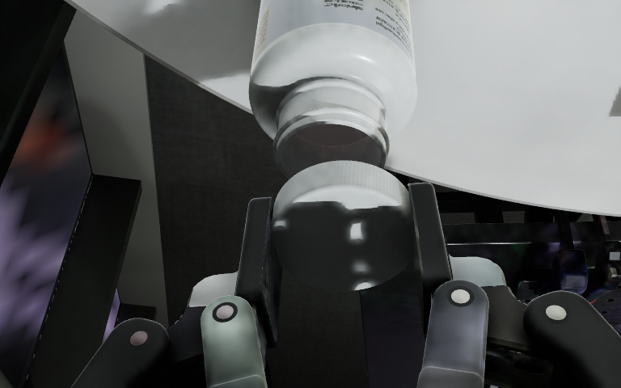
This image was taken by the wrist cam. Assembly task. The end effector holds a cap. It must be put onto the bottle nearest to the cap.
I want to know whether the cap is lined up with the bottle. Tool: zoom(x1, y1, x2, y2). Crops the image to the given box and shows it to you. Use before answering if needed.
zoom(120, 0, 410, 290)
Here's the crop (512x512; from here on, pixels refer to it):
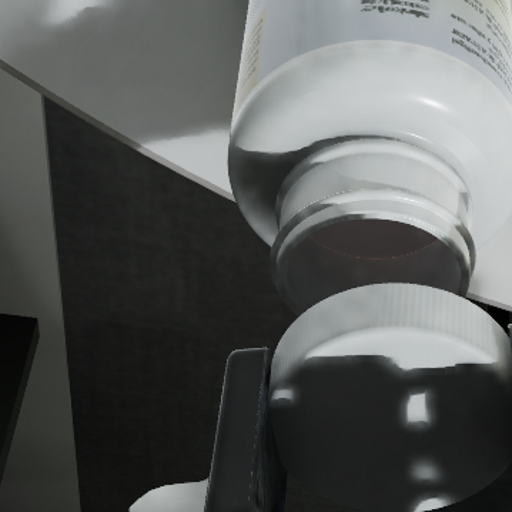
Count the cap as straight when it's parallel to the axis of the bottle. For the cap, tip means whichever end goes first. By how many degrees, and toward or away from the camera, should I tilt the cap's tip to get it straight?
11.8 degrees, toward the camera.
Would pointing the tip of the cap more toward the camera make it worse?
No
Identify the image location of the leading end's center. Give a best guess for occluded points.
(394, 381)
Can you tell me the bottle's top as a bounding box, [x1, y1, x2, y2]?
[276, 213, 470, 341]
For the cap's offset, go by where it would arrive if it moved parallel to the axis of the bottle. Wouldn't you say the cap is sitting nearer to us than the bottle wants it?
Yes
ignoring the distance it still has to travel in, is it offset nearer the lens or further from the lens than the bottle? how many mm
nearer the lens, 3 mm
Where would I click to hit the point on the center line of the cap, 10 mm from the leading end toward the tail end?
(394, 424)
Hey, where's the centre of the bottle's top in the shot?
(372, 281)
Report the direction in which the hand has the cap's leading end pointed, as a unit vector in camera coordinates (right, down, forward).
[0.04, -0.64, 0.76]
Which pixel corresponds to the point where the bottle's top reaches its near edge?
(372, 211)
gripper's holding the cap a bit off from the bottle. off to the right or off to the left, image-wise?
to the right
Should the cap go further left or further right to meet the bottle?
left
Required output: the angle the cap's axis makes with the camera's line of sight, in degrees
42.2°
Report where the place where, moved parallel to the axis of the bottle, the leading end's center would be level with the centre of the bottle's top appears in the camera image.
(395, 269)
